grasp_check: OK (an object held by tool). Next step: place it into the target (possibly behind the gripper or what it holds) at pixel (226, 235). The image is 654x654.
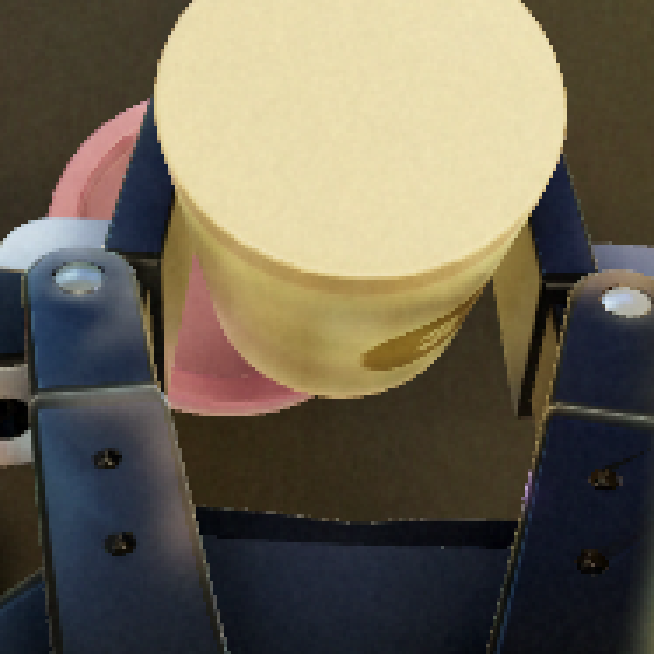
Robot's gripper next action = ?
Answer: Tilt the object's rear end 7° right and 2° away from the camera, pivoting on its leading end. Shift the object 18 mm left and 3 mm away from the camera. Then guide it straight in.
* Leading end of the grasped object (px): (339, 280)
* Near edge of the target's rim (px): (175, 366)
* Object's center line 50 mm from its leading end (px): (360, 99)
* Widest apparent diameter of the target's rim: 299 px
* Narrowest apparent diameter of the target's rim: 264 px
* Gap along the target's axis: 4 mm
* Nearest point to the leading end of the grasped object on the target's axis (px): (229, 222)
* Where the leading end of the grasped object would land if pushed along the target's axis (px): (334, 291)
